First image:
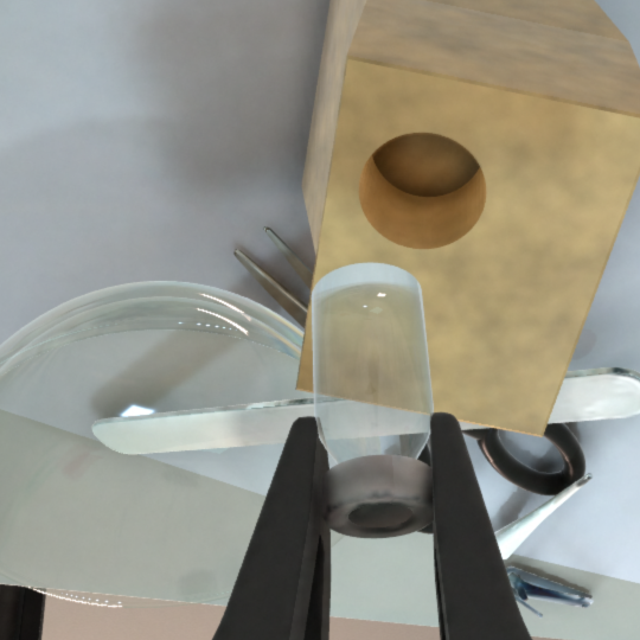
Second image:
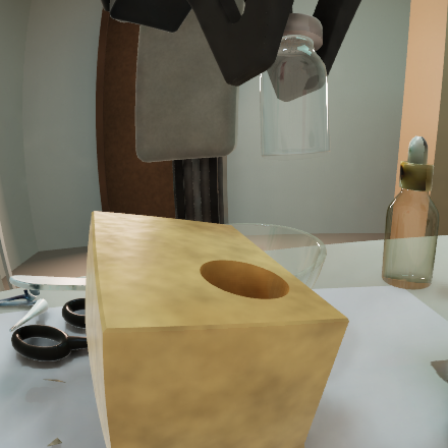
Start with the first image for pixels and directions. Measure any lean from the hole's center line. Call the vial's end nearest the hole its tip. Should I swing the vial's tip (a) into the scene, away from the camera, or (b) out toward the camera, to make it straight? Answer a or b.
a

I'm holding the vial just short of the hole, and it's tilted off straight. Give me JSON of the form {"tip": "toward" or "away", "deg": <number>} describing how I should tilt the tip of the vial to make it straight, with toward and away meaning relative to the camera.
{"tip": "away", "deg": 21}

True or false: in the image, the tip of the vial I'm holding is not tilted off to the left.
False

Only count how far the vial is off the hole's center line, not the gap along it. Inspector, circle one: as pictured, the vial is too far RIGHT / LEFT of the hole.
Left

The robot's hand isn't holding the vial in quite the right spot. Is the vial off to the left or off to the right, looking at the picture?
It's off to the left.

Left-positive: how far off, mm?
6.1 mm

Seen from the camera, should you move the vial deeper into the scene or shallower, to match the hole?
Shallower

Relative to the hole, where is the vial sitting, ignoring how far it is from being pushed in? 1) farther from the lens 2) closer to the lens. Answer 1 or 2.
1

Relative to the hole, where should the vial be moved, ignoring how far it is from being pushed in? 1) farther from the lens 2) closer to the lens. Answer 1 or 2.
2
